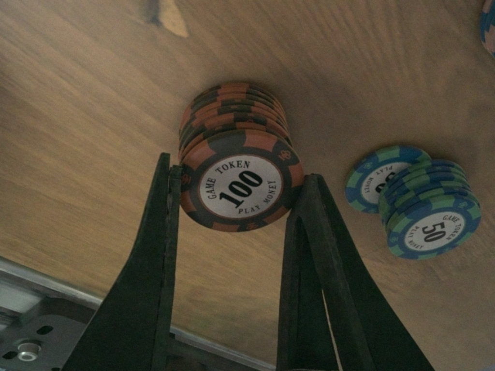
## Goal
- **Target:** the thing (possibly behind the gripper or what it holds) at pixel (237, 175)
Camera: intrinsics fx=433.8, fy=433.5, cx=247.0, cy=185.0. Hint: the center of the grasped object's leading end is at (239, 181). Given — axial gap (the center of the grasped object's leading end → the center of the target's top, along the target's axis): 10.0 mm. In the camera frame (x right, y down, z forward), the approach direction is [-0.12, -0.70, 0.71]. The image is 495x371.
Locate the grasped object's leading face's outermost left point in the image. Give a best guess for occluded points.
(176, 192)

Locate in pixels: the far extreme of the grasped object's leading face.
(246, 225)

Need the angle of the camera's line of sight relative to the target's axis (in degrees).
43 deg

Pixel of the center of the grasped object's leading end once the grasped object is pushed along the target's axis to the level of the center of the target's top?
(236, 161)

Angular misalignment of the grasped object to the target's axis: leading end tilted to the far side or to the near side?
Far side

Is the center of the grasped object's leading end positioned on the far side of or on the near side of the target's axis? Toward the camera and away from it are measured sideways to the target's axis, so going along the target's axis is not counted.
Near side

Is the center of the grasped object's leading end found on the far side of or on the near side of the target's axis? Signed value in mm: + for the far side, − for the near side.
-6.4
